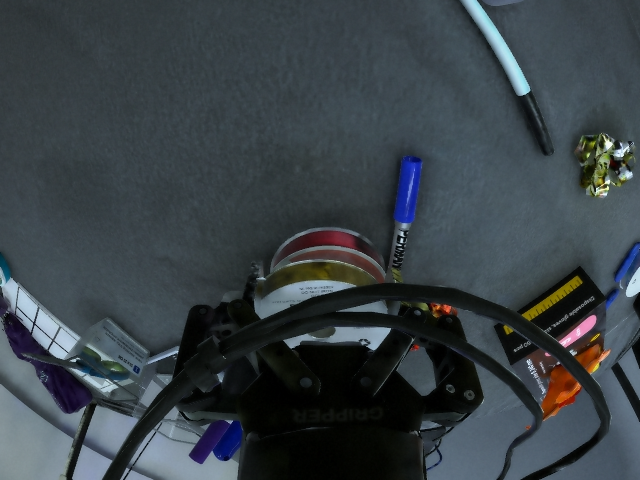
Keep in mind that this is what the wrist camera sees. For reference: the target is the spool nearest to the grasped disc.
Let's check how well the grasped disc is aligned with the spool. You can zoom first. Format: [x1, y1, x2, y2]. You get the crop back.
[230, 180, 450, 400]
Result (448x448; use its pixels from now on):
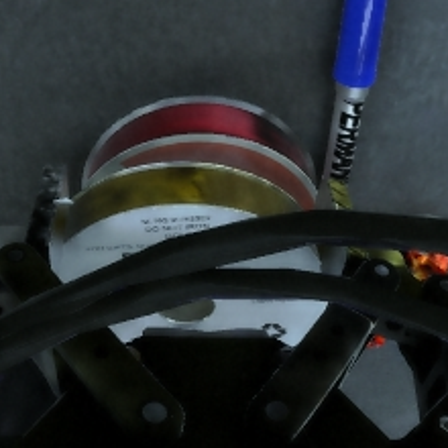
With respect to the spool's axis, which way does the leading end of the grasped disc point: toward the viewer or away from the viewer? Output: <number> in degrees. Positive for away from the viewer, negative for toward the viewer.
-2.0
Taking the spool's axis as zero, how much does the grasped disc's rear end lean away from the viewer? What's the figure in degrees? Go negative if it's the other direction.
2.0
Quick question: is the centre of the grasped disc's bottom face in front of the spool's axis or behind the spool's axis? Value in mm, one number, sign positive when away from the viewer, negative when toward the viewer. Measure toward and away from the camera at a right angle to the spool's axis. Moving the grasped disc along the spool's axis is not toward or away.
-1
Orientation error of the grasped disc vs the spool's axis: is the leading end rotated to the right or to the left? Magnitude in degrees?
0.9° left
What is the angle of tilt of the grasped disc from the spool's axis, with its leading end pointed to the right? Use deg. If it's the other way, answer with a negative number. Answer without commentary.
-0.9
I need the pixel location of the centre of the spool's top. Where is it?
(198, 239)
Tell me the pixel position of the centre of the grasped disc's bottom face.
(183, 262)
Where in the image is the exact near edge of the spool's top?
(201, 135)
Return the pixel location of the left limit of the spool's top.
(71, 235)
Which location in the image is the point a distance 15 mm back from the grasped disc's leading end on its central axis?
(182, 294)
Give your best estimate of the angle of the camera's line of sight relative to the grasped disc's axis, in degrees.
50.0
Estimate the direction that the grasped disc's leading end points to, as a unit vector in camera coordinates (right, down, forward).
[0.01, -0.59, 0.80]
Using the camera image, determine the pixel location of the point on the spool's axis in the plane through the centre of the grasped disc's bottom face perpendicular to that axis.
(198, 264)
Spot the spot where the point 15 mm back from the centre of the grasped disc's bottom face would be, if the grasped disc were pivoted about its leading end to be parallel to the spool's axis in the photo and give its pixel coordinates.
(182, 293)
